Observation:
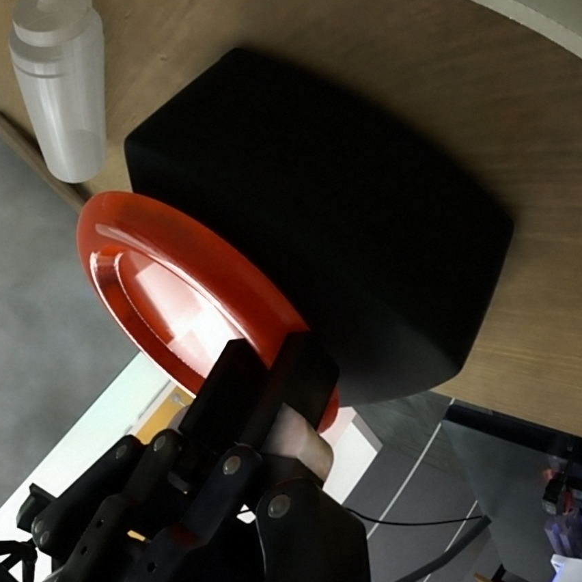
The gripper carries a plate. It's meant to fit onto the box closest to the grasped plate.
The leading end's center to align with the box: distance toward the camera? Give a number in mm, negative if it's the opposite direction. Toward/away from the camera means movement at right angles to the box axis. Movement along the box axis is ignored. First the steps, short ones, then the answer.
Leading end at (196, 328), box at (255, 316)
Gap along the axis ≈ 22.4 mm
Pushed straight on, it lands at (226, 291)
Its miss has a component of 1.0 px toward the camera
Scale that way ≈ 0.6 px/mm
Offset = 1.0 / 0.6 = 1.7 mm
Answer: -1.7
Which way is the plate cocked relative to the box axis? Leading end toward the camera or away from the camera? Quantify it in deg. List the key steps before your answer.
If it were straight, the plate would be seen about 80° from end-on
It's seen about 70° from end-on
Its rear end leans 80 - 70 = 10° toward the camera, so its leading end points away from the camera
Answer: 10 deg away
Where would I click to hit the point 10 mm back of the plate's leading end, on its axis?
(181, 343)
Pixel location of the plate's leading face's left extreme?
(84, 228)
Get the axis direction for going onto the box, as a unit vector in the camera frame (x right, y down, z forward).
[0.63, -0.75, 0.20]
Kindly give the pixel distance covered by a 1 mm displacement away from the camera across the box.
0.6
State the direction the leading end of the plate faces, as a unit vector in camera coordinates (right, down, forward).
[0.65, -0.66, 0.38]
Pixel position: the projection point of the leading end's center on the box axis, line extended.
(226, 353)
